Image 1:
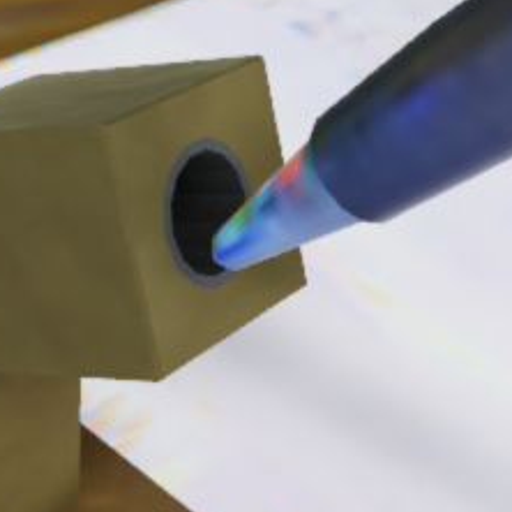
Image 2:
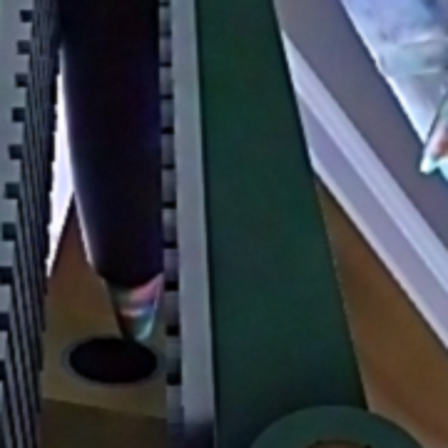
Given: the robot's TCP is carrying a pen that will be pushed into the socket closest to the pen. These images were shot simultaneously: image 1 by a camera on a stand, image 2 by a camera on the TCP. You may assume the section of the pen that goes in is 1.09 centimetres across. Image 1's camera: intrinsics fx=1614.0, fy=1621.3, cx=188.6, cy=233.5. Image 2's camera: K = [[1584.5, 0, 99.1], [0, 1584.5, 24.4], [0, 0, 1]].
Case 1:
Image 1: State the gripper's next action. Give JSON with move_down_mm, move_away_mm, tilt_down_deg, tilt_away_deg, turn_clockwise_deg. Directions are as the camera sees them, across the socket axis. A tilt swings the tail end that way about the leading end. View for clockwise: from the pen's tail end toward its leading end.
{"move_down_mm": -4.1, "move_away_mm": 0.9, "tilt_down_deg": 25, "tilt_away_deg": 10, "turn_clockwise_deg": 0}
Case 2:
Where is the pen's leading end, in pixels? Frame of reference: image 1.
[216, 258]
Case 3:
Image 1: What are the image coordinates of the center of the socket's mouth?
[210, 213]
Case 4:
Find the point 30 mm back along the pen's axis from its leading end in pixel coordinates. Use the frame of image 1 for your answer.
[458, 98]
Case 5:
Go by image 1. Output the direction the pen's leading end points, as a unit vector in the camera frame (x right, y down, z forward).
[-0.61, 0.42, 0.67]
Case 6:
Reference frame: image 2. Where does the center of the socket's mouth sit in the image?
[113, 360]
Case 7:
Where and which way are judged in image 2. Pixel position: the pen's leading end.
[136, 339]
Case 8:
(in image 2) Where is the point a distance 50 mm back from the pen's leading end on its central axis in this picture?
[115, 69]
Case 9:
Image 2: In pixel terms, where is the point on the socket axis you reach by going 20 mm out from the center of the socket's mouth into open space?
[119, 218]
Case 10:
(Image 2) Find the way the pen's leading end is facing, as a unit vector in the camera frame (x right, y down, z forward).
[0.06, 0.72, 0.69]
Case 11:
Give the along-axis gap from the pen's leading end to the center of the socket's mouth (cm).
0.14 cm
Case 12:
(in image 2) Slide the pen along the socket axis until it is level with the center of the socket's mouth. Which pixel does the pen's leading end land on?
[135, 349]
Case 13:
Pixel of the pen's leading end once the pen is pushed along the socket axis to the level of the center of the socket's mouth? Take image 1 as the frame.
[204, 258]
